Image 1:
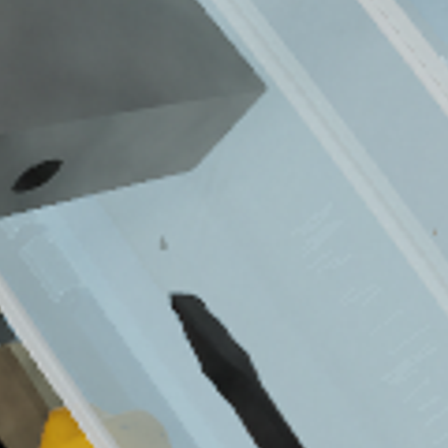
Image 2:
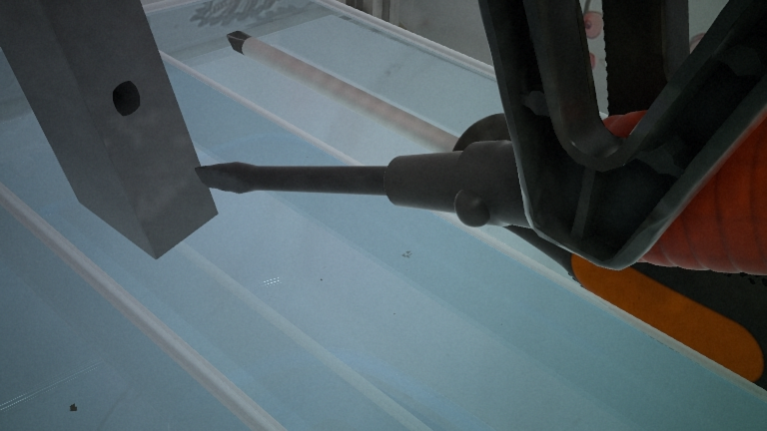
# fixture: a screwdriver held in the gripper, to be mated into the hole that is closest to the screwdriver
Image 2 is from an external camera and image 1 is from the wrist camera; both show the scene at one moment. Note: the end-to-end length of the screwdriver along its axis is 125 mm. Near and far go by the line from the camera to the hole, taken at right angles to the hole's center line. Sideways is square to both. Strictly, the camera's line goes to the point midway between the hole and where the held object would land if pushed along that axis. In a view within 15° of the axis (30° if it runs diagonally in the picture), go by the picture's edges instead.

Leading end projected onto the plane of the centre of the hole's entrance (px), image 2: x=139, y=138
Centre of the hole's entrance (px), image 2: x=126, y=98
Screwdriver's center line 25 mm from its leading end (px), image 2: x=292, y=178
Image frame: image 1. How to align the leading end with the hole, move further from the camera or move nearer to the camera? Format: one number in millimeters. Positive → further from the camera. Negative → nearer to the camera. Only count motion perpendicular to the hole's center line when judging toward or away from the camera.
-8
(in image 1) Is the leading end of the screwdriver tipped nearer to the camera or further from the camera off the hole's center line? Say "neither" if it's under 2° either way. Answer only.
Further
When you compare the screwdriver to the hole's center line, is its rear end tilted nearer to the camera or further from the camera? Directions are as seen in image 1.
Nearer
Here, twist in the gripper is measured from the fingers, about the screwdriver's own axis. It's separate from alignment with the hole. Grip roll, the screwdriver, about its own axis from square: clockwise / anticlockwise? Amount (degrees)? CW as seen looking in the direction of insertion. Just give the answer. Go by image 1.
Anticlockwise, 18.7°
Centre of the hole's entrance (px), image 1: x=37, y=176
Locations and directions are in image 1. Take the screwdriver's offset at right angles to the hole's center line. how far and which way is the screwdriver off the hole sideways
5 mm right
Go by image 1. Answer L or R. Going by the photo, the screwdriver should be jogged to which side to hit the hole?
L
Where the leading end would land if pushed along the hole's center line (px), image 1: x=86, y=168
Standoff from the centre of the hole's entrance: 20 mm
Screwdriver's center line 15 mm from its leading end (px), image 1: x=242, y=388
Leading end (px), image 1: x=181, y=294
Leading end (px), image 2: x=200, y=176
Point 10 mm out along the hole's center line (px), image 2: x=157, y=116
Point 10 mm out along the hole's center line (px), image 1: x=86, y=242
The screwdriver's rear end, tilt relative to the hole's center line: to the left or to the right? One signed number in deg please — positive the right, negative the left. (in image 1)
-3.5
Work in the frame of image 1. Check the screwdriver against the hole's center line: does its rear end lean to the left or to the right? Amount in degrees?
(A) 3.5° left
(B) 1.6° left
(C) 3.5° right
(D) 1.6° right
A
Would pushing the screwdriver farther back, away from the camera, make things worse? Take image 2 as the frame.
Yes
